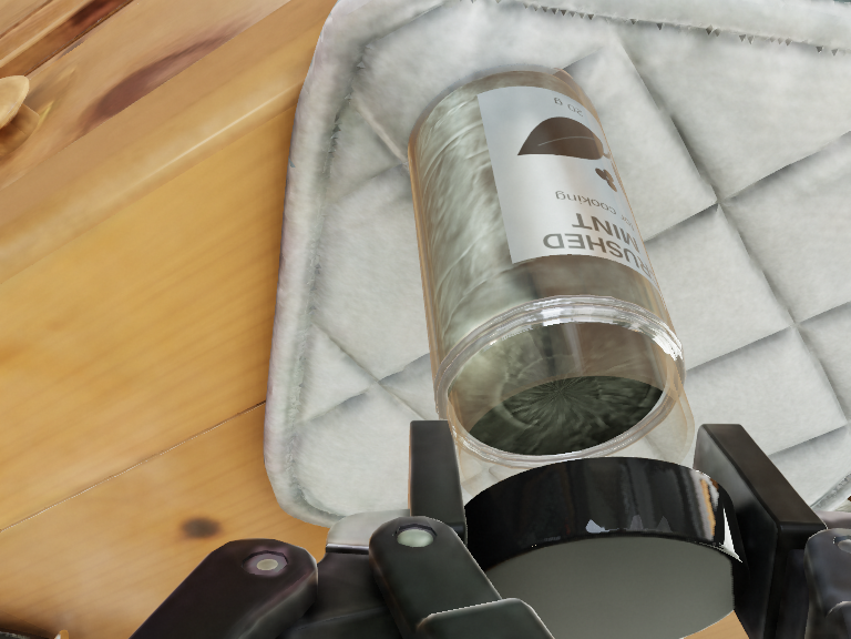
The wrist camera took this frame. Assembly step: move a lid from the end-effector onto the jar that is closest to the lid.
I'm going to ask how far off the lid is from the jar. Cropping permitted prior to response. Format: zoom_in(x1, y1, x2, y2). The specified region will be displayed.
zoom_in(230, 109, 760, 639)
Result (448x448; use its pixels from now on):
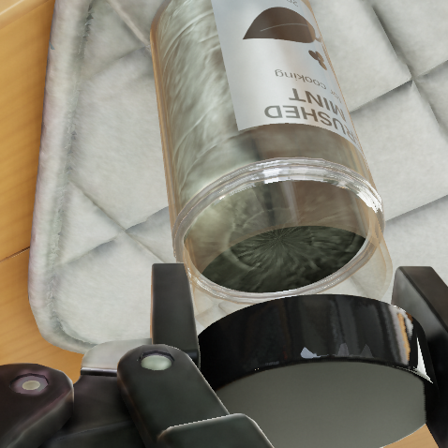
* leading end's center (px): (304, 355)
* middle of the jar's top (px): (290, 289)
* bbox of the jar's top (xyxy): [187, 222, 392, 345]
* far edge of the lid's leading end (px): (315, 403)
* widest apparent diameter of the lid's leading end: 240 px
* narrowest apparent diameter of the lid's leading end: 110 px
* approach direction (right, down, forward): [-0.08, -0.72, 0.69]
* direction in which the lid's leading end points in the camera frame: [-0.02, -0.77, 0.64]
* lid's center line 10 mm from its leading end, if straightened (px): (315, 403)
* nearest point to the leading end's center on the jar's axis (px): (301, 340)
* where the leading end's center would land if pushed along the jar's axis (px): (292, 304)
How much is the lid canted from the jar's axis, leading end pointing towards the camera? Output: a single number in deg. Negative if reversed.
3
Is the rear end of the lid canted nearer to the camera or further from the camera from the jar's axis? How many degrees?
3° further
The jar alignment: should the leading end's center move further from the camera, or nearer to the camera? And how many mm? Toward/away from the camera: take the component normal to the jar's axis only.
5.5 mm nearer
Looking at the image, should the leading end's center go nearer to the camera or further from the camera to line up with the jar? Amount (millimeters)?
5.5 mm nearer
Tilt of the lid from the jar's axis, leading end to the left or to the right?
right
